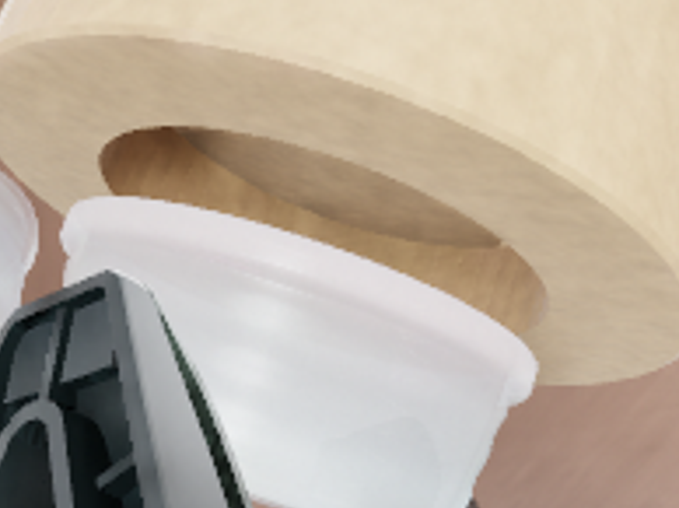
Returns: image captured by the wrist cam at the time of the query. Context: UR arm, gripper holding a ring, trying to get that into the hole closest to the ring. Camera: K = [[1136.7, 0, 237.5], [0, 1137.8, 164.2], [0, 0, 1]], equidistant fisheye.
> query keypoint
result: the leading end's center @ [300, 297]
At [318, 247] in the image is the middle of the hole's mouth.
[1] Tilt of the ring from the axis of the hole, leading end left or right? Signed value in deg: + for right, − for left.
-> -1
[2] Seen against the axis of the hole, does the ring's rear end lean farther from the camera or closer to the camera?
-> Farther
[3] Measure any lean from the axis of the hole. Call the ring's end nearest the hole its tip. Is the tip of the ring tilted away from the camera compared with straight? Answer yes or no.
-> no
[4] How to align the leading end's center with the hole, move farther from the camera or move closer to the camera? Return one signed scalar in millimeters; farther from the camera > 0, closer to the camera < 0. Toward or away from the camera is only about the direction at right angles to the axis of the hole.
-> 4.6
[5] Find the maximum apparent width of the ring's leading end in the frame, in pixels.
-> 493 px
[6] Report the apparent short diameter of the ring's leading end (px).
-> 99 px
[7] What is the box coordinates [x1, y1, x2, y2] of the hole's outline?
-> [98, 126, 548, 340]
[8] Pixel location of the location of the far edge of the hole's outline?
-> [298, 304]
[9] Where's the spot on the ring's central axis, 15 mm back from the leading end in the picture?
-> [245, 454]
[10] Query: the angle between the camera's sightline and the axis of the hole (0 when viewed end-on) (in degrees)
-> 72°
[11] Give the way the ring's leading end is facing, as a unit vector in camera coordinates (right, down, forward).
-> [0.33, -0.90, 0.28]
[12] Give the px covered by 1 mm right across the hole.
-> 10.4
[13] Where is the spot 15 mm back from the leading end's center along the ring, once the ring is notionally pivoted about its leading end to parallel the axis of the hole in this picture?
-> [243, 453]
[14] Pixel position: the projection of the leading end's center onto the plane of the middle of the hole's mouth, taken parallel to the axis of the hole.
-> [324, 232]
